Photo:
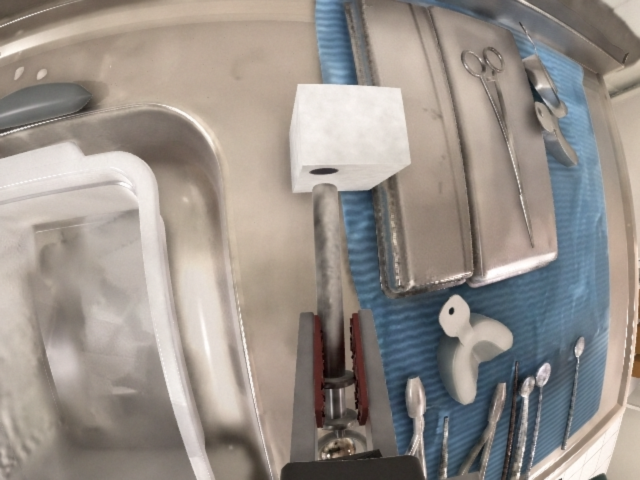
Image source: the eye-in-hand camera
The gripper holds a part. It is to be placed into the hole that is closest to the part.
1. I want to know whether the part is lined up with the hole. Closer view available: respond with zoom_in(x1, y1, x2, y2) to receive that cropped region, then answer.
zoom_in(260, 120, 400, 260)
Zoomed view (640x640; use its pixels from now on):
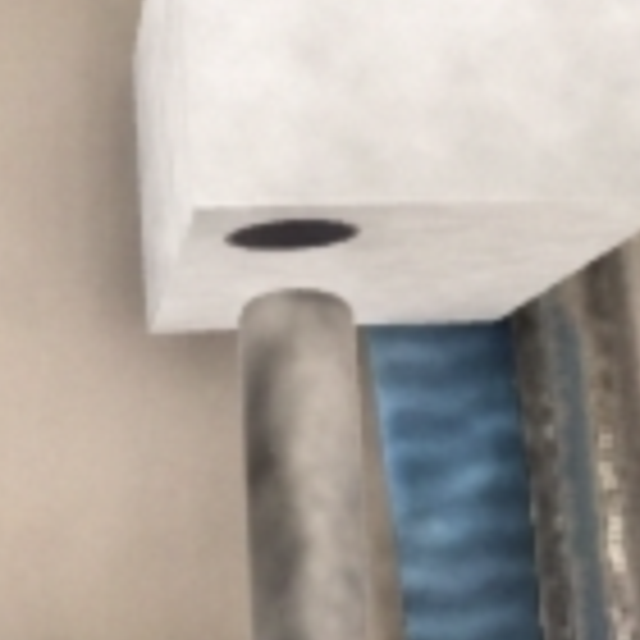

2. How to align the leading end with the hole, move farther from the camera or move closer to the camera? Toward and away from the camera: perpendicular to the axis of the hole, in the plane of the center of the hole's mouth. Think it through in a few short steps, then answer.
Leading end at (294, 298), hole at (292, 235)
Gap along the axis ≈ 7.6 mm
Pushed straight in, it lands at (289, 214)
Its miss has a component of 21.7 px closer to the camera
Scale that way ≈ 2.64 px/mm
Offset = 21.7 / 2.64 = 8.2 mm
Answer: Farther
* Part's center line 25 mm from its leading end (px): (311, 584)
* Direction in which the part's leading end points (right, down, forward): [-0.06, -0.99, 0.11]
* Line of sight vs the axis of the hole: 76 degrees
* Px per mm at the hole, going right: 10.7
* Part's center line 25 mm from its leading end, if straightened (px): (314, 585)
